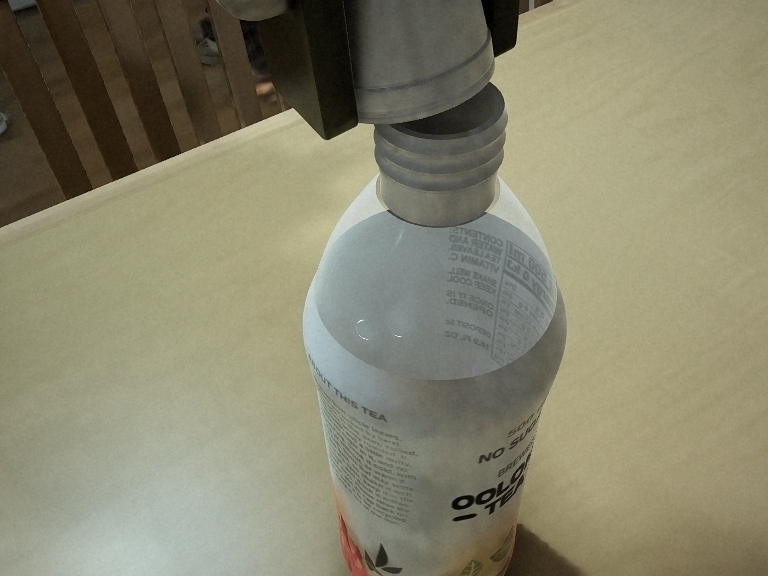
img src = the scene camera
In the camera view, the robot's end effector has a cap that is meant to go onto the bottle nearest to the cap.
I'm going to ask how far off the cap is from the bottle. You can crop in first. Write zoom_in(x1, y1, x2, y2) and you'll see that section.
zoom_in(250, 0, 570, 320)
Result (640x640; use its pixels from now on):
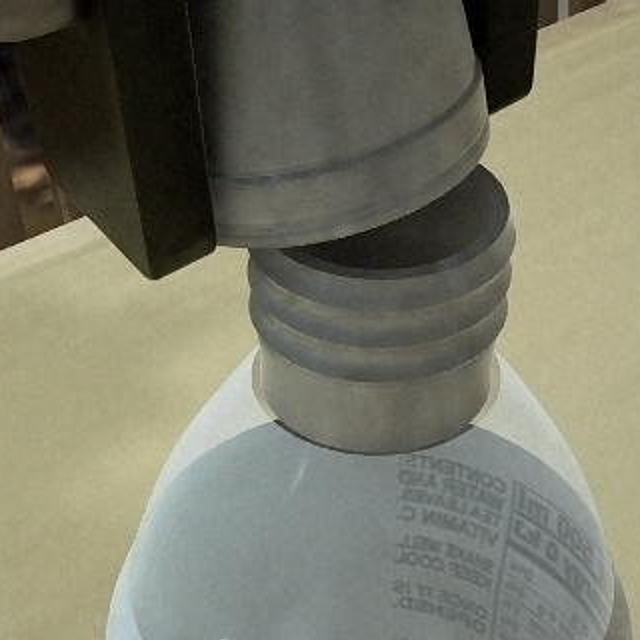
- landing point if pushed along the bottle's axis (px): x=321, y=196
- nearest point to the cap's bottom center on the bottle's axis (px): x=381, y=171
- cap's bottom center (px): x=320, y=163

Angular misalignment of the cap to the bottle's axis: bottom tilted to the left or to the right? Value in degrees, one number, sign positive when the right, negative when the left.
11.6

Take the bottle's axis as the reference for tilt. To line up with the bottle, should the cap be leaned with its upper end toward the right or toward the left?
Its upper end should be leaned toward the right.
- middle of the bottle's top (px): x=380, y=204

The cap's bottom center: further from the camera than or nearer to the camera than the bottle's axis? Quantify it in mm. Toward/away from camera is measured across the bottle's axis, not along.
1.4 mm further

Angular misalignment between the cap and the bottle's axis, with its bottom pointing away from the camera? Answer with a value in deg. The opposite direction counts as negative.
-5.9

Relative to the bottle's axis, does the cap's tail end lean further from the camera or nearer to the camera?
further

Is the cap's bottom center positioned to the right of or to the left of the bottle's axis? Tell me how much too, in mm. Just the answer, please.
5.8 mm left

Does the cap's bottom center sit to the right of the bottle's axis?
no
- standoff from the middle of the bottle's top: 3.6 mm
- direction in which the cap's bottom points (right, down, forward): [0.22, 0.74, 0.63]
